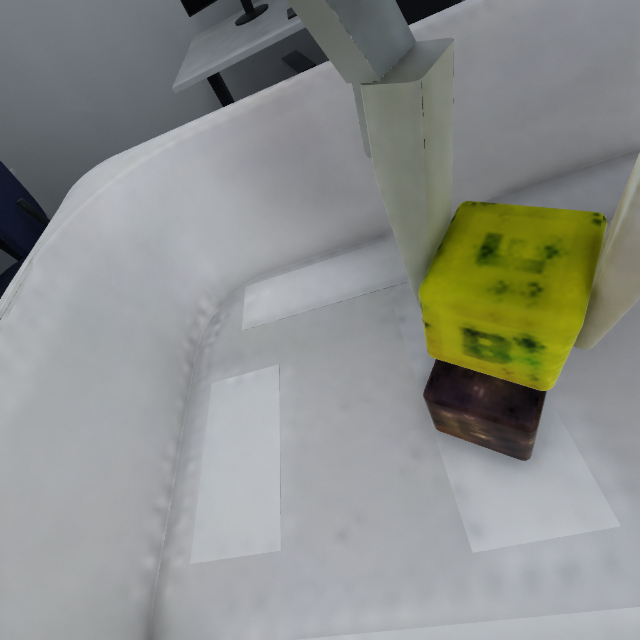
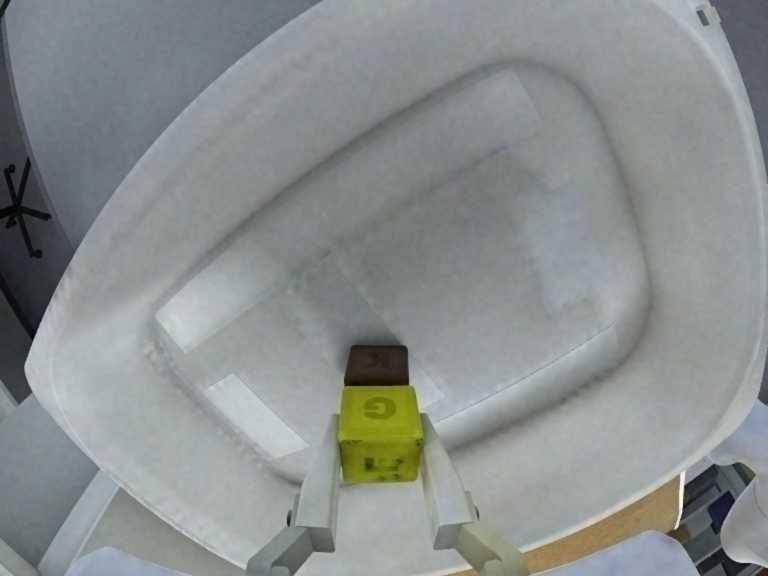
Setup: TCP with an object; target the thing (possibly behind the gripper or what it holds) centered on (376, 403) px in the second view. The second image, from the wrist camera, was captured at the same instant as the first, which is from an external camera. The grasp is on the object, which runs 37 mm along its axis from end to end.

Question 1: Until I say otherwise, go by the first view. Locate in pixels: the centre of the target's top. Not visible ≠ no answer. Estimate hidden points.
(488, 365)
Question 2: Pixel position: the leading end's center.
(499, 328)
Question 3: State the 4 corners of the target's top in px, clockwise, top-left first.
(452, 315), (557, 334), (534, 430), (421, 395)
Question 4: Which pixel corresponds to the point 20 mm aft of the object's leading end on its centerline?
(505, 291)
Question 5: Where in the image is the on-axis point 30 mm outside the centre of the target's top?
(485, 316)
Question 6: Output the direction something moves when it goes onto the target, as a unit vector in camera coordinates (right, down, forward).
[0.36, 0.56, 0.75]
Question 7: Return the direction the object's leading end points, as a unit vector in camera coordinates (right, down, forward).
[0.30, 0.55, 0.78]
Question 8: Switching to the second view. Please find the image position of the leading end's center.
(378, 409)
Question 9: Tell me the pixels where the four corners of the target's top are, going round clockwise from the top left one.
(344, 379), (408, 381), (406, 424), (348, 423)
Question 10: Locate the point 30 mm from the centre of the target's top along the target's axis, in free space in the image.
(373, 443)
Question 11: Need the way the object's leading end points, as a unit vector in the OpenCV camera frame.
[-0.04, -0.39, 0.92]
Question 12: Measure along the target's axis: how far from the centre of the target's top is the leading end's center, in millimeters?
12.6 mm
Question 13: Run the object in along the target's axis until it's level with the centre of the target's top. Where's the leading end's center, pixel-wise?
(379, 394)
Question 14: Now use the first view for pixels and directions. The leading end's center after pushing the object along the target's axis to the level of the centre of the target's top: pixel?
(499, 348)
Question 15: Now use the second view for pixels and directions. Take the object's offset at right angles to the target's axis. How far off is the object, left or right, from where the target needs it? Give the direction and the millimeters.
1.2 mm right
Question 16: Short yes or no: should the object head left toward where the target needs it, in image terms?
Yes
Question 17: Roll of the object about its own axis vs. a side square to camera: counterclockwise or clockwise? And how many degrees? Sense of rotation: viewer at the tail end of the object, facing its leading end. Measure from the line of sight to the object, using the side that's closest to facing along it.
1.7° clockwise
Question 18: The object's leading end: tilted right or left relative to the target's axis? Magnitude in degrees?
4.1° left
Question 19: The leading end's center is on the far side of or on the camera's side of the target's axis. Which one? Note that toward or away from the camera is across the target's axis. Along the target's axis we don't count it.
camera's side
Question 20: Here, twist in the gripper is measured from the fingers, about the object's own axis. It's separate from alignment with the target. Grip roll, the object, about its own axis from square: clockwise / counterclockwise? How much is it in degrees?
0.7° counterclockwise
